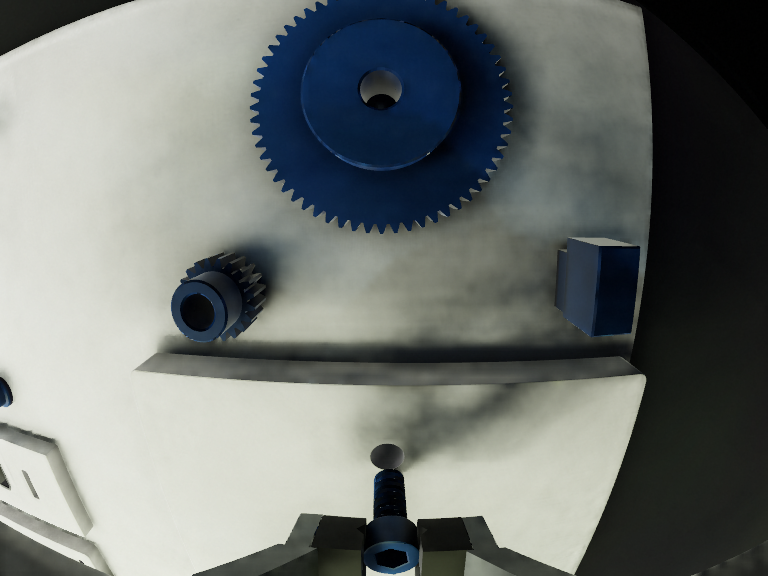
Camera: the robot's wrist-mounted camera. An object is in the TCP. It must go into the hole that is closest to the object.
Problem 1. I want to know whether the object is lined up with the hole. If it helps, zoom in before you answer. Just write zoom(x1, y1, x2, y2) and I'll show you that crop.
zoom(310, 396, 490, 576)
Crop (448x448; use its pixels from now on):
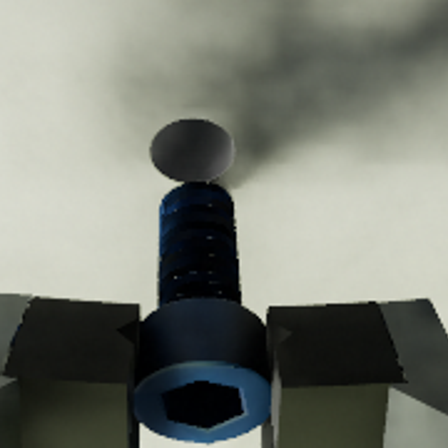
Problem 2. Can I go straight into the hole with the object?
Not yet. Shift the object 4.3 mm towards the camera. Then push it straight in.
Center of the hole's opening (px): x=192, y=152
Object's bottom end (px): x=196, y=206
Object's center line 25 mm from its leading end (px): x=202, y=380
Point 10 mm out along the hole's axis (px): x=193, y=210
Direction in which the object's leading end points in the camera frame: [-0.01, -0.23, 0.97]
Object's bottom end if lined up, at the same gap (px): x=192, y=176
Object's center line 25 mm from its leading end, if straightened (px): x=199, y=380
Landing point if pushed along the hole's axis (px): x=196, y=181
